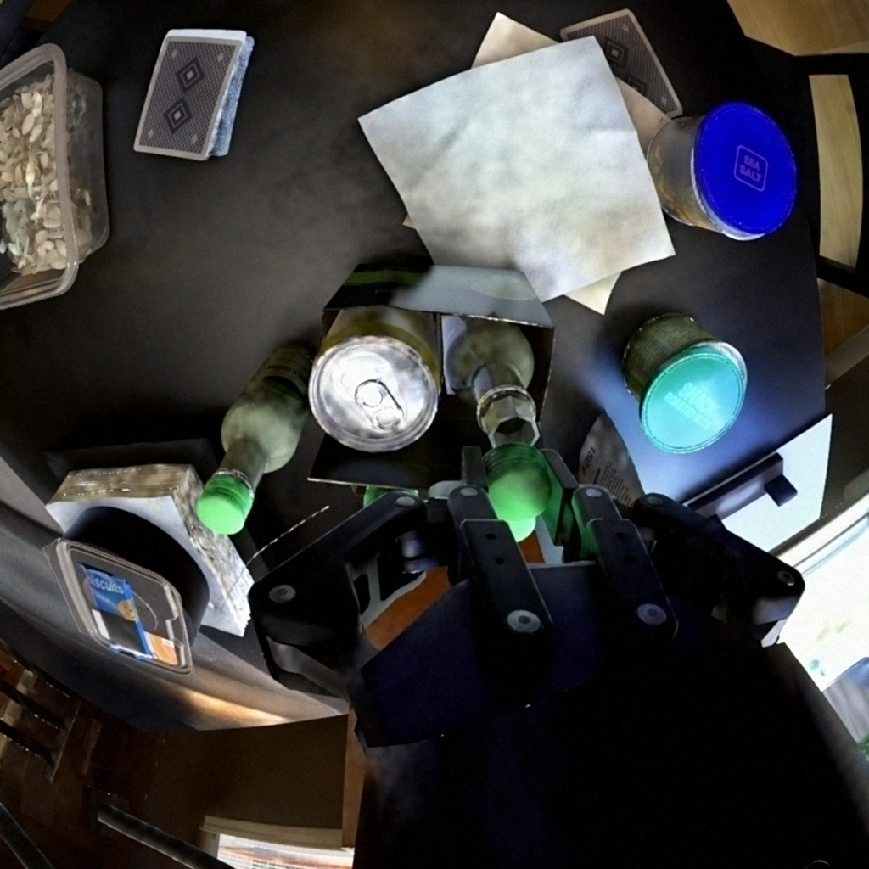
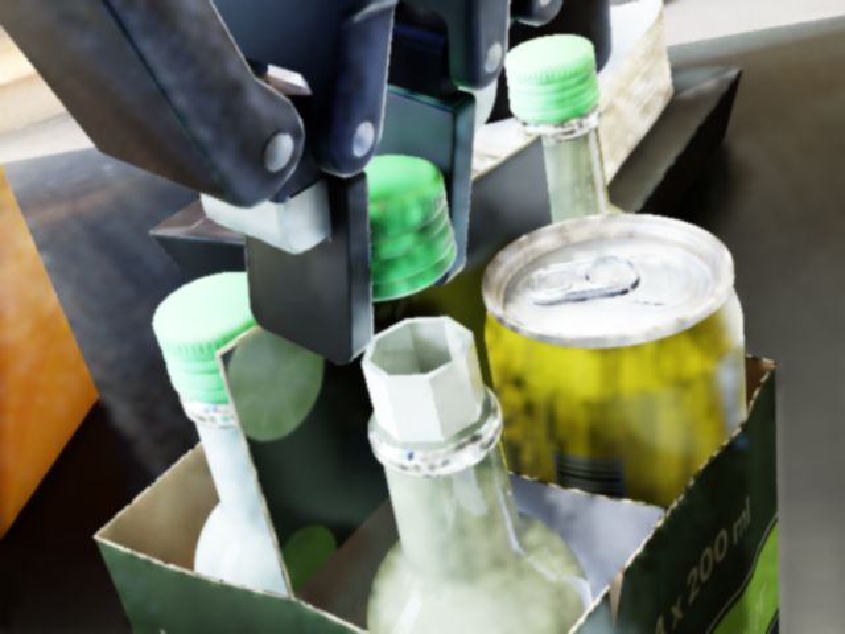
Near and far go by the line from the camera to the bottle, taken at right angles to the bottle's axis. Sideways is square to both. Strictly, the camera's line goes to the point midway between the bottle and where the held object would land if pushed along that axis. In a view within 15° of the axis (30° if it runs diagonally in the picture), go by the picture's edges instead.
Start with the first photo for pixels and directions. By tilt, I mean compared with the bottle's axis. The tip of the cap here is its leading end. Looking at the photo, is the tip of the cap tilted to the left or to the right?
To the right.

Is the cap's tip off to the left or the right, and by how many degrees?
The right, 3°

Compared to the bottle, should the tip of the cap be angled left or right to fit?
Left.

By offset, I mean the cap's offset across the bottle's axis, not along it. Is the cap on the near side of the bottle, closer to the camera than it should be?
No

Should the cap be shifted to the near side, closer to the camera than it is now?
Yes

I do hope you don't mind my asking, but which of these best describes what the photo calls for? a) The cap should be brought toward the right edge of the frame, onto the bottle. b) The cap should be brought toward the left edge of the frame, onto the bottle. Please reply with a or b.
a

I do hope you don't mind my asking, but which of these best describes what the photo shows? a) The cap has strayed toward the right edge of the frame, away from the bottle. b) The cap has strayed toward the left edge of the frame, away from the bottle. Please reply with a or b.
b
